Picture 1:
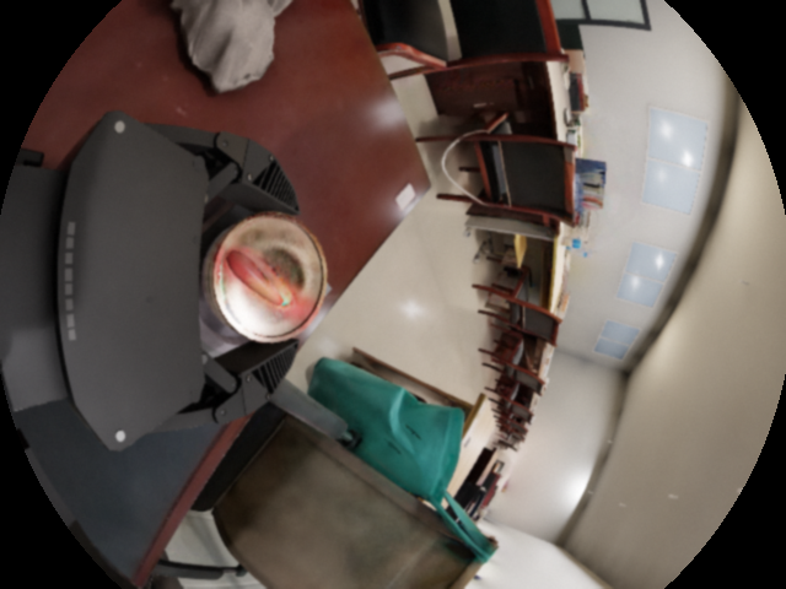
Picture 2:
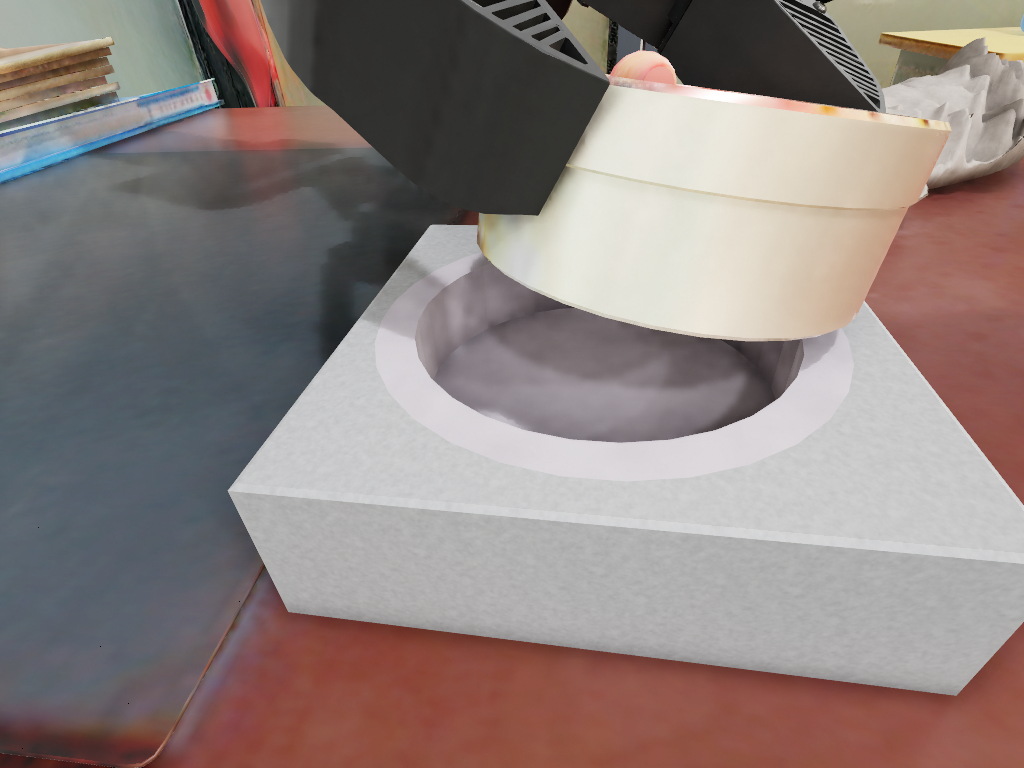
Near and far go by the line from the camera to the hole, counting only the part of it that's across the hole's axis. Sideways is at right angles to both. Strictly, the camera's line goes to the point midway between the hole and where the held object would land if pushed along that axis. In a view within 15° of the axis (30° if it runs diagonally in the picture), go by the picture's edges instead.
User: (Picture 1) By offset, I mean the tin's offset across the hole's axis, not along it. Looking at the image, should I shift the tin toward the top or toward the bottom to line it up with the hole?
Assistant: Shift it toward the bottom of the image.

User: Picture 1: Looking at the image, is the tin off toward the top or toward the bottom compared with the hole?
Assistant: It's off toward the top of the image.

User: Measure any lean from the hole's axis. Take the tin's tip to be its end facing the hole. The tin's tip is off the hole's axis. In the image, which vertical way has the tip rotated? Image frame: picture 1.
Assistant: Down
